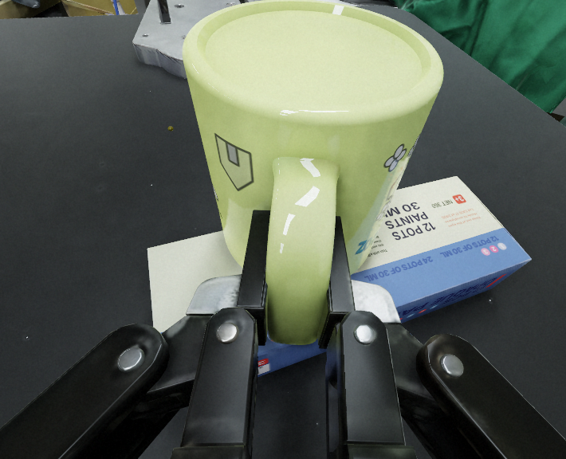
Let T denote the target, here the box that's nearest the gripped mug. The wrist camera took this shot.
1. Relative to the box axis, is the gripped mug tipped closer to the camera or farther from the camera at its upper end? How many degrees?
0 degrees

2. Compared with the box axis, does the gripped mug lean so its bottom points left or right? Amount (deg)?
0 degrees

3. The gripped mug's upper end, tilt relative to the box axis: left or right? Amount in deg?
0 degrees

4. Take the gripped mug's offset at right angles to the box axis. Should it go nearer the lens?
Yes

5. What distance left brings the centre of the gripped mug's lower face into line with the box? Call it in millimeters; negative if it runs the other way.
-31

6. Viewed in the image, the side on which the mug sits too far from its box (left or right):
Left

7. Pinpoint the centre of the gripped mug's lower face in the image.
(299, 222)

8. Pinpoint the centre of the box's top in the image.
(349, 253)

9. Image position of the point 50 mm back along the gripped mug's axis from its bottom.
(305, 154)

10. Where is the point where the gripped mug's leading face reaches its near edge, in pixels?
(280, 289)

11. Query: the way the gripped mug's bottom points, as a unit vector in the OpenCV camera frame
[-0.07, 0.60, 0.80]

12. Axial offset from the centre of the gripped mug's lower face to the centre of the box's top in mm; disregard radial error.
1 mm

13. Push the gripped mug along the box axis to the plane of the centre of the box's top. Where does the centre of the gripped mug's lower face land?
(299, 224)

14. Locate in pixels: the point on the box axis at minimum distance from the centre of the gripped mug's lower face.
(350, 251)
